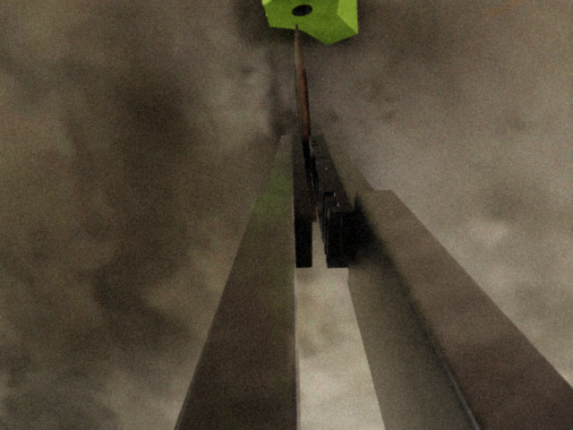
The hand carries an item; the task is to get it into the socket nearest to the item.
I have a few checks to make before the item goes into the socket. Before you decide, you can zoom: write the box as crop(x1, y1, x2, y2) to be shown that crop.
crop(210, 0, 360, 150)
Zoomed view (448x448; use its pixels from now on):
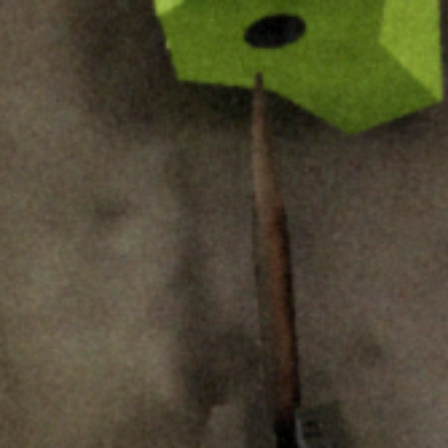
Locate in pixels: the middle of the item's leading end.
[258, 74]
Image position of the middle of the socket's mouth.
[274, 32]
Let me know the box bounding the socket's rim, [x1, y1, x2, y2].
[248, 16, 301, 47]
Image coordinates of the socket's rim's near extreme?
[274, 16]
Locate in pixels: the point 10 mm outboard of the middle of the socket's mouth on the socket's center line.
[283, 138]
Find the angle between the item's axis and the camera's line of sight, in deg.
65.7°
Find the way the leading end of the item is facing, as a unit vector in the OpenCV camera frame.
[-0.09, -0.98, -0.20]
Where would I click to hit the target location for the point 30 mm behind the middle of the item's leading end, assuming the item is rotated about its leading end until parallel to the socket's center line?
[282, 366]
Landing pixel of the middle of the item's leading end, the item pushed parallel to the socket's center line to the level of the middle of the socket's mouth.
[255, 45]
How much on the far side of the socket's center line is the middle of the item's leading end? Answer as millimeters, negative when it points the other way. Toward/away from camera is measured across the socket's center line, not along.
1.9
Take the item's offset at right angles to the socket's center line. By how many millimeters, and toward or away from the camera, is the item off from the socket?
1.9 mm away from the camera.
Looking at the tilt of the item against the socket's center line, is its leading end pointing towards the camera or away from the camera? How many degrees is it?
Away, 0.6°
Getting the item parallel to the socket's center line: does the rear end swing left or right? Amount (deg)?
Right, 0.5°
